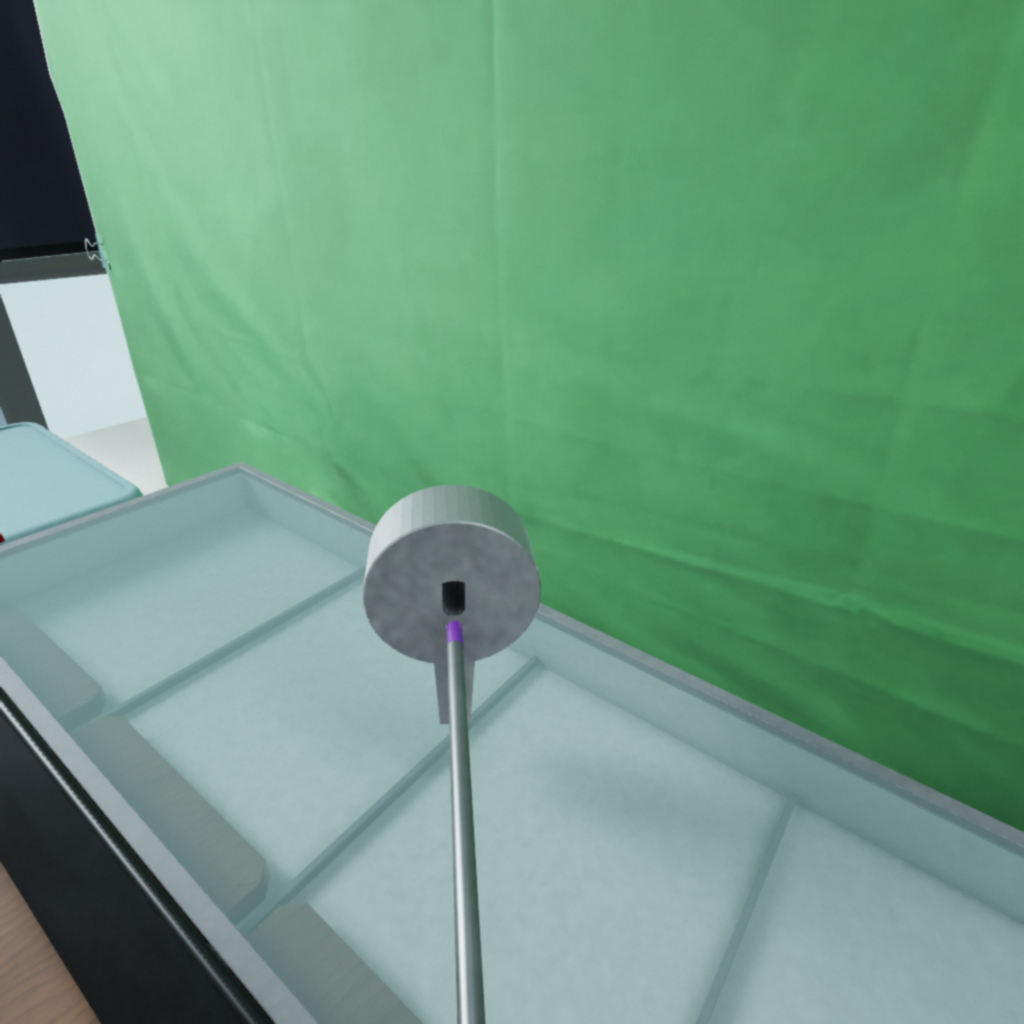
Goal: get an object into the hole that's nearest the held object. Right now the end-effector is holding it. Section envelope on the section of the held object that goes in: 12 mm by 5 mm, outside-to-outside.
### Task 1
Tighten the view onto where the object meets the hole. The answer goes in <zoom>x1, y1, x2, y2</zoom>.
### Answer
<zoom>350, 550, 580, 780</zoom>
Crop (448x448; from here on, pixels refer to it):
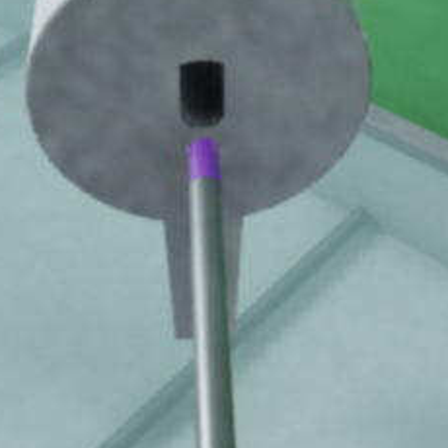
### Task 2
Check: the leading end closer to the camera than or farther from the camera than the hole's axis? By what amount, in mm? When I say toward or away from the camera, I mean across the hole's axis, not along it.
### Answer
Farther, 5.4 mm
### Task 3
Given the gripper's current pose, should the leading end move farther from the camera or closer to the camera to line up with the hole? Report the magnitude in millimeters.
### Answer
Closer, 5.4 mm
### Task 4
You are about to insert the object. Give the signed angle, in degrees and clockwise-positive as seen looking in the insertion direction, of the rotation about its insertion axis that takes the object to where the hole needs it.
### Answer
+5°
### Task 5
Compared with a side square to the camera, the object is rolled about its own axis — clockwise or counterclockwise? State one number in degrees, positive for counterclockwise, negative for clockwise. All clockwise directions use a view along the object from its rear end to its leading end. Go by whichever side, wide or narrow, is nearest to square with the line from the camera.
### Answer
4
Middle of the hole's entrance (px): [202, 94]
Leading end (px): [205, 162]
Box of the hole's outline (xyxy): [179, 60, 224, 127]
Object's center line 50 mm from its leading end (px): [215, 402]
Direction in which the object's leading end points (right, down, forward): [-0.11, -0.49, 0.86]
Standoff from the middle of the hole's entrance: 12.2 mm
